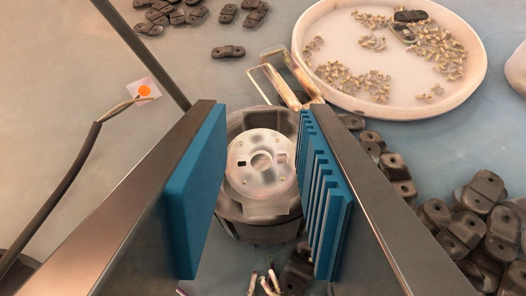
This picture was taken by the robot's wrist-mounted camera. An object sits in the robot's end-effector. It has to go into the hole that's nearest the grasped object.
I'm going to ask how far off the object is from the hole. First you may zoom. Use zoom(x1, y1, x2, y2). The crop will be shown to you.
zoom(160, 70, 380, 290)
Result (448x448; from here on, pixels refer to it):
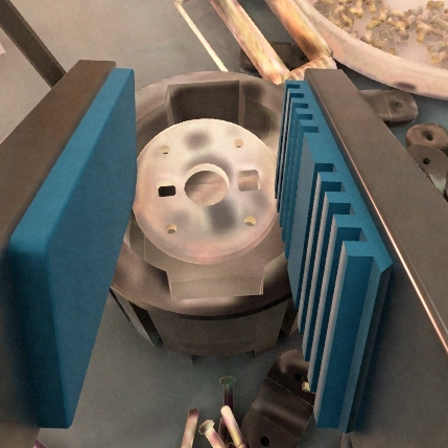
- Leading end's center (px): [206, 190]
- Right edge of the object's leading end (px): [279, 185]
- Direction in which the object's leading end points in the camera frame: [-0.01, 0.44, 0.90]
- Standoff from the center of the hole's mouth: 2.5 mm
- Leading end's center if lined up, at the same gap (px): [208, 170]
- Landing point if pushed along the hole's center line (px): [206, 197]

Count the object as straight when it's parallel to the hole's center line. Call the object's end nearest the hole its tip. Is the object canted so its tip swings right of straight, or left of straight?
Left

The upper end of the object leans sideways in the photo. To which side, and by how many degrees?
Right, 3°

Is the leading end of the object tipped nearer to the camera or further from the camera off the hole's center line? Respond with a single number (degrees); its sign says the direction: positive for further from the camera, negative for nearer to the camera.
+6

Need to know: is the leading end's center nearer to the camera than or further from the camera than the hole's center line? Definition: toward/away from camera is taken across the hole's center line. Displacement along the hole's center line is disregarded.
Nearer

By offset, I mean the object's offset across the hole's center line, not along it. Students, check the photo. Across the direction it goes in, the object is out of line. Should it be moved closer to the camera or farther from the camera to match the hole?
Farther

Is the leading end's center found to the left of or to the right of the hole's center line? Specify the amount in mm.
0.8 mm left
